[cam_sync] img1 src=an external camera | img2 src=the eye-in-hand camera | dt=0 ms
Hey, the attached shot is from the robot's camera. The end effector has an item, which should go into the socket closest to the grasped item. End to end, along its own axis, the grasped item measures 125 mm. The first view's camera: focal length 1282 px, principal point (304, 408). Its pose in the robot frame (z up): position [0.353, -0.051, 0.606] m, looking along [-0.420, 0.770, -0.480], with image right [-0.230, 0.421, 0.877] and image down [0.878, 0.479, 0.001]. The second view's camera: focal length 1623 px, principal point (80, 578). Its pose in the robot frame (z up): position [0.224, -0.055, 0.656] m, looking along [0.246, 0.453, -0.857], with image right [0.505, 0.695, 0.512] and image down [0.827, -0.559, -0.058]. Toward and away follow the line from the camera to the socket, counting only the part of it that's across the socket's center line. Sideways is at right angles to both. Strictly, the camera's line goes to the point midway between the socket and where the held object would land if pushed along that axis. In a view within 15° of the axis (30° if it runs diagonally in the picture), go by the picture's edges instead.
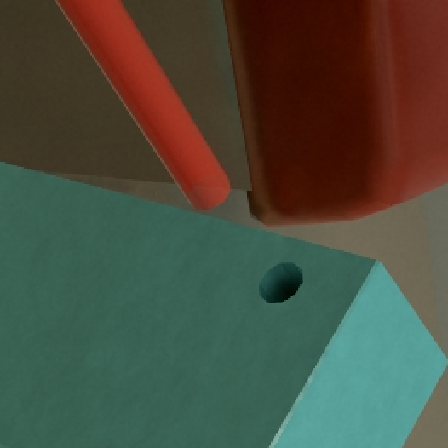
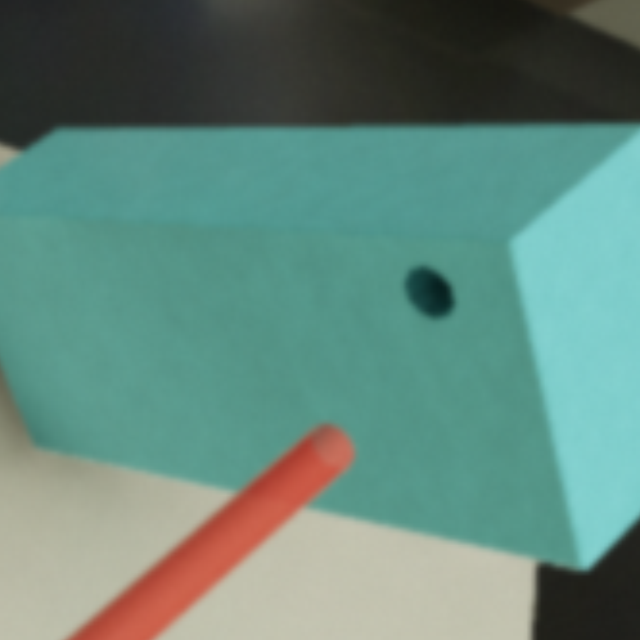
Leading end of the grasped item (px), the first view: (209, 192)
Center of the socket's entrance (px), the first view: (280, 282)
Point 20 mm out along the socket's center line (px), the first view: (211, 198)
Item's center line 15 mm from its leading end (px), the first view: (155, 107)
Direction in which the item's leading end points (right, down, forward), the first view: [0.34, 0.49, 0.80]
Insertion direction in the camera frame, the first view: [0.42, 0.46, 0.78]
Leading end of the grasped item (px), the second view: (332, 446)
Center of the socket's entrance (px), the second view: (429, 293)
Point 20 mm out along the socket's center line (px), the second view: (322, 383)
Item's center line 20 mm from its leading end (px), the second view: (218, 545)
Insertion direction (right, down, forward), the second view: [0.69, -0.57, 0.45]
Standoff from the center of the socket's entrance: 27.0 mm
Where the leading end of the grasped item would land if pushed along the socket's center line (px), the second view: (478, 318)
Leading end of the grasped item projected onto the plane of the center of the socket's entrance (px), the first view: (305, 309)
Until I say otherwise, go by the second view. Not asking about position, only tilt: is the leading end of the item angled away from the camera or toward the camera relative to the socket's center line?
Away
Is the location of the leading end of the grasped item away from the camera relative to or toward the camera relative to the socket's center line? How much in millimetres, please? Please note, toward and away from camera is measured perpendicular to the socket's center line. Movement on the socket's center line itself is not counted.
Toward, 3.4 mm
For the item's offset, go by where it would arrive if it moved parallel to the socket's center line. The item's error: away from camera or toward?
Toward the camera.
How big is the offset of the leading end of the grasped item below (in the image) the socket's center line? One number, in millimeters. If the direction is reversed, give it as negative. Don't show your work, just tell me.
5.9
